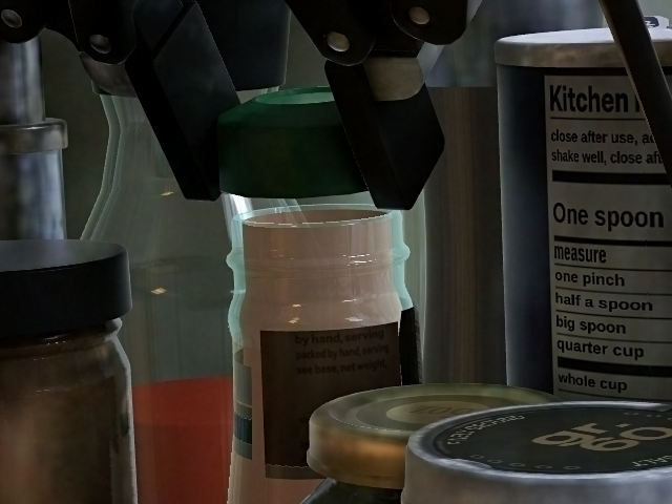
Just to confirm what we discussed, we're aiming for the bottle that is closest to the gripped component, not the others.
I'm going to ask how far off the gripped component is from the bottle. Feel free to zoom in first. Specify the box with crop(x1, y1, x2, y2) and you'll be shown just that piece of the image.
crop(220, 0, 530, 310)
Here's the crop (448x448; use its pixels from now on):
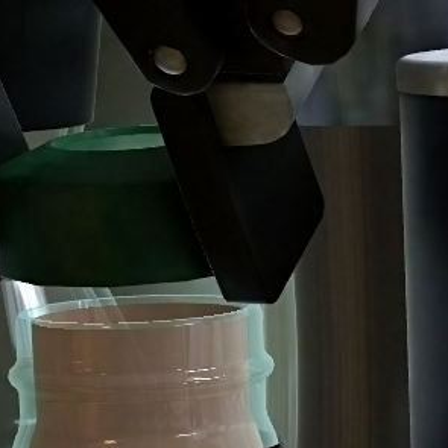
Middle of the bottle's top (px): [138, 308]
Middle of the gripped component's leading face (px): [141, 260]
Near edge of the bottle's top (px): [139, 323]
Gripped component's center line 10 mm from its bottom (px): [136, 190]
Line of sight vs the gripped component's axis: 80.0°
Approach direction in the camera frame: [0.04, 0.99, 0.13]
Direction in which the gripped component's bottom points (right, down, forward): [0.08, 0.98, 0.21]
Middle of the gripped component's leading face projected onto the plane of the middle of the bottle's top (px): [143, 306]
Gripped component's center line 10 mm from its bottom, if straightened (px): [138, 189]

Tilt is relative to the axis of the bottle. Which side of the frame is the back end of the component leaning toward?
Left

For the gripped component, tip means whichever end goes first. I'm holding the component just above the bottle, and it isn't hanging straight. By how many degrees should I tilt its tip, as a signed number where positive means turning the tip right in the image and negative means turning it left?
-2.0°
